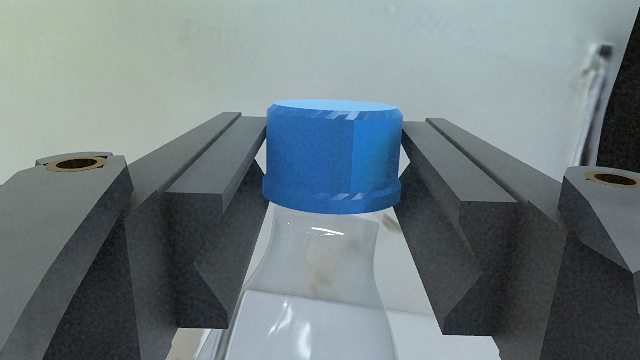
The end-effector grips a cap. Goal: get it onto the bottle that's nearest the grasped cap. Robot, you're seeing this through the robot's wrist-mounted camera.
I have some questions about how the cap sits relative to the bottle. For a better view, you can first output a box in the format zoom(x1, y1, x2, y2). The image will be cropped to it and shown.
zoom(230, 70, 450, 290)
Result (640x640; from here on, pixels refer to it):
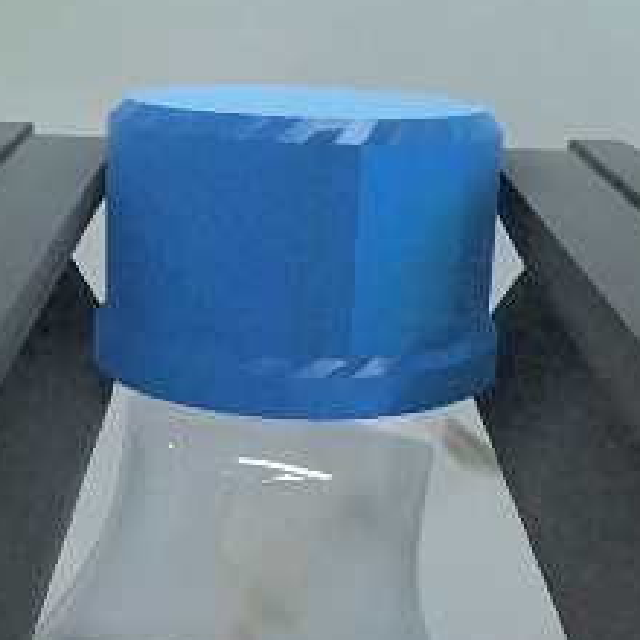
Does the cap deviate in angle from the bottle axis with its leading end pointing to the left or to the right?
Right
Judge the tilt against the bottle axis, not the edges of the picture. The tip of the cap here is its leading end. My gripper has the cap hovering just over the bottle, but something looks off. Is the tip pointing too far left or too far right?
Too far right.
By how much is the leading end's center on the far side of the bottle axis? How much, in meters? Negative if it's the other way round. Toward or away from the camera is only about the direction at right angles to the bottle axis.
+0.0005
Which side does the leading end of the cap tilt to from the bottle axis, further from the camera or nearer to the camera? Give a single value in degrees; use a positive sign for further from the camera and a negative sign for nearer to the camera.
+1
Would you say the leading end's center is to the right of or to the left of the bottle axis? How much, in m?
Right, 0.0001 m
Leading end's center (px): (294, 355)
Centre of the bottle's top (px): (282, 419)
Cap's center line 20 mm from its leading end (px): (304, 111)
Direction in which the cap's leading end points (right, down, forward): [-0.03, 0.97, 0.26]
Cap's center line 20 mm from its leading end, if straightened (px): (332, 113)
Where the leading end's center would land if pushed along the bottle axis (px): (284, 418)
